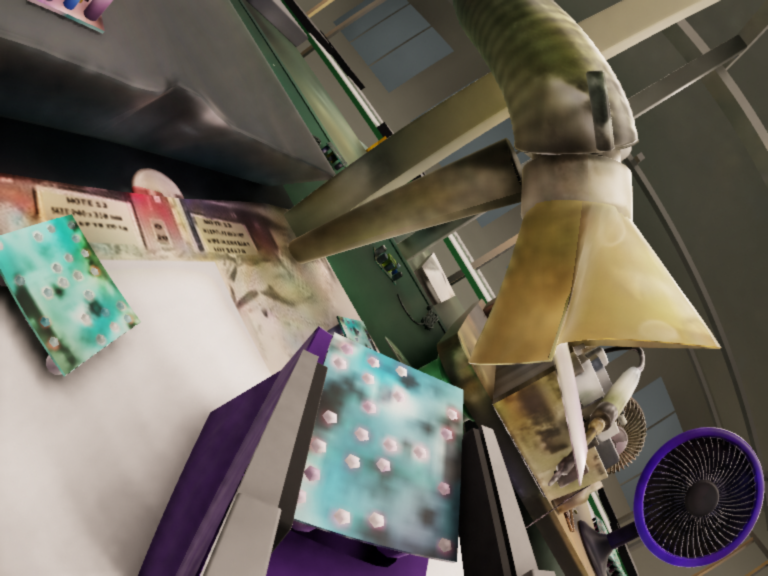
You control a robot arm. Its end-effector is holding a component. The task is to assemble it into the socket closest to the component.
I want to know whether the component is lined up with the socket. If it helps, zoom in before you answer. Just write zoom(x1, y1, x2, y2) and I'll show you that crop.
zoom(160, 216, 520, 576)
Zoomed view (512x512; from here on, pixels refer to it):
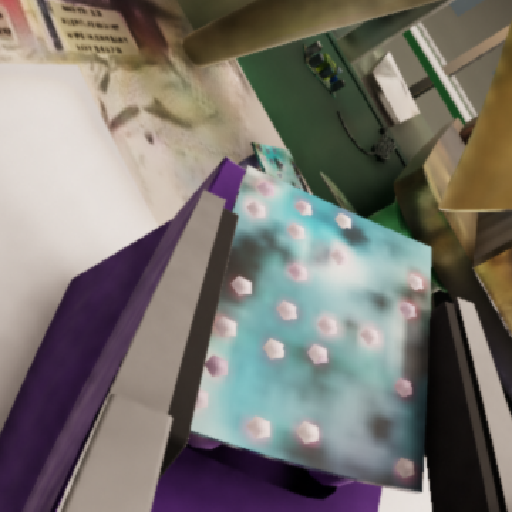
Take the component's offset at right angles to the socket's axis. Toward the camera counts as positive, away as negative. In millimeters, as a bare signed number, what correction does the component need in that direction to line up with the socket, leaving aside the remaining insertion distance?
-1.2
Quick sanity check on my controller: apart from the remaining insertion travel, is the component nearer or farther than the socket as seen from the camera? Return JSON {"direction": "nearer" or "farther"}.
{"direction": "nearer"}
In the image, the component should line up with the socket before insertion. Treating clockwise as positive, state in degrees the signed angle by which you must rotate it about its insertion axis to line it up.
+4°
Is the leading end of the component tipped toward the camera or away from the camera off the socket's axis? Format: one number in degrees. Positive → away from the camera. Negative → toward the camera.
+6
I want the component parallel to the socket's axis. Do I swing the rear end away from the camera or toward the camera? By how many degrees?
away, 6°
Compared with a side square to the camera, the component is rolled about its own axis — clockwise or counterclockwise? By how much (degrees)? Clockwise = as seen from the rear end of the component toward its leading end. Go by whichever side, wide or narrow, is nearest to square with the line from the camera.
counterclockwise, 32°
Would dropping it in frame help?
Yes
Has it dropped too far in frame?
No
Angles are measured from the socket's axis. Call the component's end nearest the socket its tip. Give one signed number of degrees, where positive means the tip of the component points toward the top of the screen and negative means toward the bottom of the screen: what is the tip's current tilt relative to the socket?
-6
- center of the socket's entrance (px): (284, 363)
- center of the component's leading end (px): (285, 355)
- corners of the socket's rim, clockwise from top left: (243, 228), (373, 307), (333, 508), (158, 433)
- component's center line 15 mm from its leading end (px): (321, 325)
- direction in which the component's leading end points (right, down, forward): [-0.45, 0.67, 0.59]
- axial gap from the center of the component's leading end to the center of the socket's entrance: 0.32 cm
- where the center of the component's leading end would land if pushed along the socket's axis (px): (277, 360)
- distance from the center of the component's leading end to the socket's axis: 0.17 cm
